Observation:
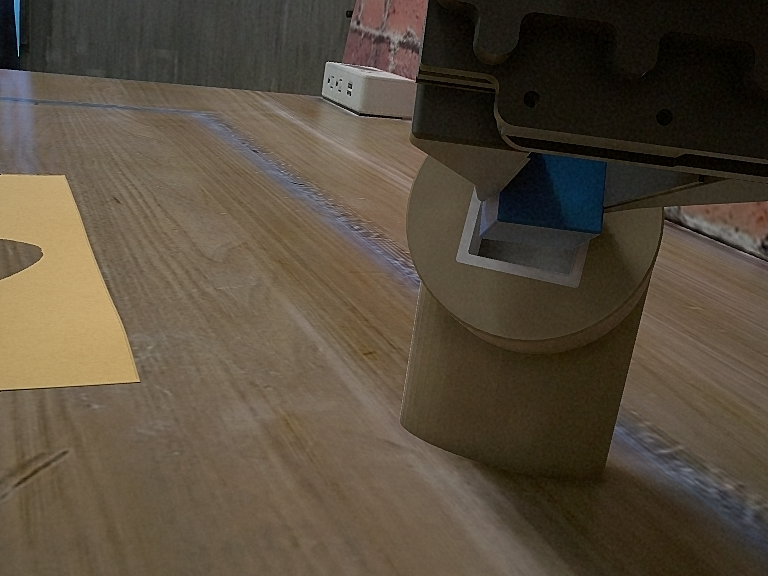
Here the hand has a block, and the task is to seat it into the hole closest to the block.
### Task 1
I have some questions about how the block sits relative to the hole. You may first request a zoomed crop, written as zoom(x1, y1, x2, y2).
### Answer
zoom(410, 110, 660, 360)
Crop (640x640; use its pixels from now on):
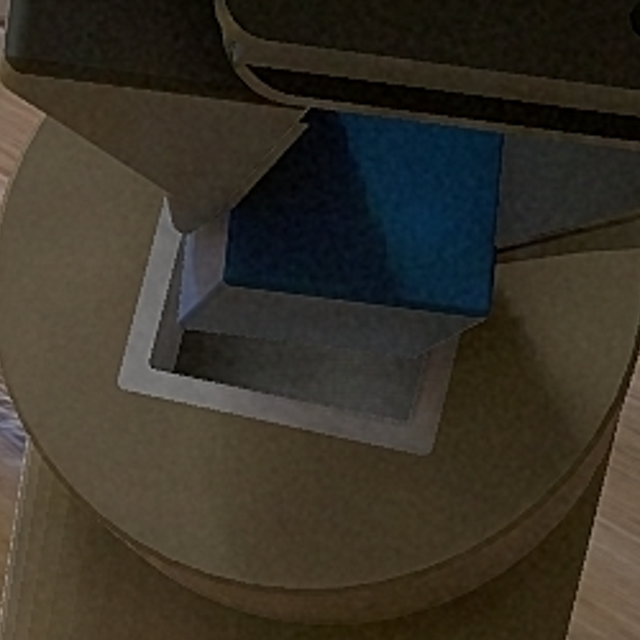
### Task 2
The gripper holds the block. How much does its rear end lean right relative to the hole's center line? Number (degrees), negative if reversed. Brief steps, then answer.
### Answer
Leading end at x=308, y=225
20 mm back along its center line: x=357, y=180
If it were straight, that would be at x=292, y=169
The difference has a component of 59.5 px right
At about 10.78 px/mm, that's 59.5 / 10.78 = 5.5 mm
Its rear end leans asin(5.5 / 20) = 16° that way, so its leading end points left
=> +16
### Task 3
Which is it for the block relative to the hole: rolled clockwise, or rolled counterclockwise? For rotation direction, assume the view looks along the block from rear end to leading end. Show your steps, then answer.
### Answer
Across its leading end, its midline runs from x=188, y=209 to x=427, y=240
Matched to the hole, that would run from x=191, y=192 to x=424, y=257
So it's rolled about 8° counterclockwise
=> counterclockwise
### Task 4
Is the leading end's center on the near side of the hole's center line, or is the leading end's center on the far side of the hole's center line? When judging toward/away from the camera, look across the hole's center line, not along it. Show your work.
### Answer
Leading end at x=308, y=225, hole at x=308, y=268
Gap along the axis ≈ 4.6 mm
Pushed straight in, it lands at x=311, y=236
Its miss has a component of 29.7 px to the far side
Scale that way ≈ 9.16 px/mm
Offset = 29.7 / 9.16 = 3.2 mm
=> far side
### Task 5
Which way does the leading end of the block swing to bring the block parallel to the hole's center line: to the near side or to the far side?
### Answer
near side
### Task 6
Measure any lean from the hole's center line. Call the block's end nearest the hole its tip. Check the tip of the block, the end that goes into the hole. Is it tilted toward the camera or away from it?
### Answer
Away from it
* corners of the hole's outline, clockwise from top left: x=211, y=119, x=472, y=167, x=409, y=425, x=147, y=368
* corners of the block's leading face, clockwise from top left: x=200, y=91, x=437, y=123, x=416, y=359, x=175, y=328
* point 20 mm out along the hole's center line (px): x=292, y=217
